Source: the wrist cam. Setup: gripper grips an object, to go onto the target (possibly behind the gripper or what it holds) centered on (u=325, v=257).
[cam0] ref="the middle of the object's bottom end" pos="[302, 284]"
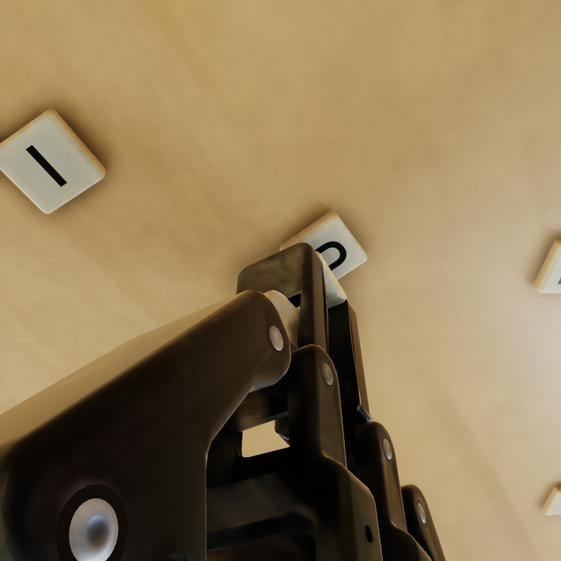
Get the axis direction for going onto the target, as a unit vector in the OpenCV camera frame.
[-0.15, -0.56, 0.82]
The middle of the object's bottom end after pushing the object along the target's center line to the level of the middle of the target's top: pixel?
[297, 270]
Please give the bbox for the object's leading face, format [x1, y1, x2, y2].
[255, 247, 348, 316]
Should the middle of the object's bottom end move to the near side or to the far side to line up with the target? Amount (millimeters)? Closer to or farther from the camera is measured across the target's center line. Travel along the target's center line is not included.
Near side, 0.9 mm
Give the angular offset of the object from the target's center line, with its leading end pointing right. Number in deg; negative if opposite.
14
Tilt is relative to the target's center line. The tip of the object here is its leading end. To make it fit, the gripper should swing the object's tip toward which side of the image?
Left
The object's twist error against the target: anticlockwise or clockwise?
The twist error is clockwise.
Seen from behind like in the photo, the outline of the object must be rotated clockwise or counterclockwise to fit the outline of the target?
counterclockwise
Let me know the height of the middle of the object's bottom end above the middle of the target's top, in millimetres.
7.2 mm
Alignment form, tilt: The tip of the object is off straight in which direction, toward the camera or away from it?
The tip is off straight by 3° toward the camera.
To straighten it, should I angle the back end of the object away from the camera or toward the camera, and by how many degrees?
Toward the camera, 3 degrees
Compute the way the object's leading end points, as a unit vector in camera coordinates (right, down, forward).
[0.06, -0.67, 0.74]
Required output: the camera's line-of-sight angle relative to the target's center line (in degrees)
34°
